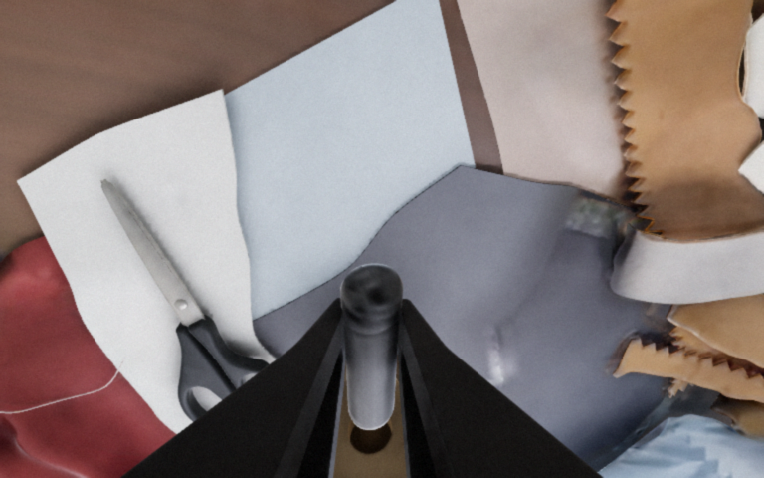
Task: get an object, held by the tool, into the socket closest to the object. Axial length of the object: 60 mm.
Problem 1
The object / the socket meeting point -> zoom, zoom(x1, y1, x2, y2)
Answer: zoom(250, 208, 520, 478)
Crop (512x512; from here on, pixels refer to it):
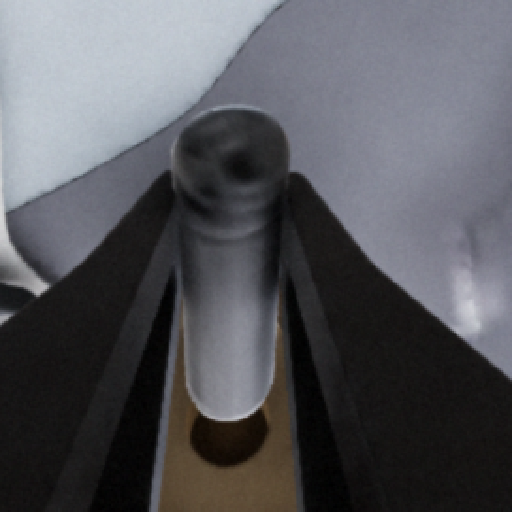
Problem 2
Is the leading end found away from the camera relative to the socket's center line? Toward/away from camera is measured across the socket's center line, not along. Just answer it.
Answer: no
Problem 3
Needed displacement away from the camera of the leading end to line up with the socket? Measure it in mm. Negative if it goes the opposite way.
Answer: +4
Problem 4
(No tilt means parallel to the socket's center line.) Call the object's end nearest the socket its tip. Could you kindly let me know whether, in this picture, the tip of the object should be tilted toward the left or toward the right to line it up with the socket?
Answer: The tip should be tilted toward the right.
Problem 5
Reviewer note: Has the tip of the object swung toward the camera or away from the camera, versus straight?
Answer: The tip has swung 16° toward the camera.
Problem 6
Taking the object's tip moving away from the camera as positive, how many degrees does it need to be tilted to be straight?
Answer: 16°
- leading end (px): [228, 389]
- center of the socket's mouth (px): [227, 419]
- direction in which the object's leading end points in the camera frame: [-0.01, 0.86, 0.51]
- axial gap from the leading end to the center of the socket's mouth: 32 mm
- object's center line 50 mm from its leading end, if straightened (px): [216, 265]
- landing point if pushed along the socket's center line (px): [233, 437]
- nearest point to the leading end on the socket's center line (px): [222, 368]
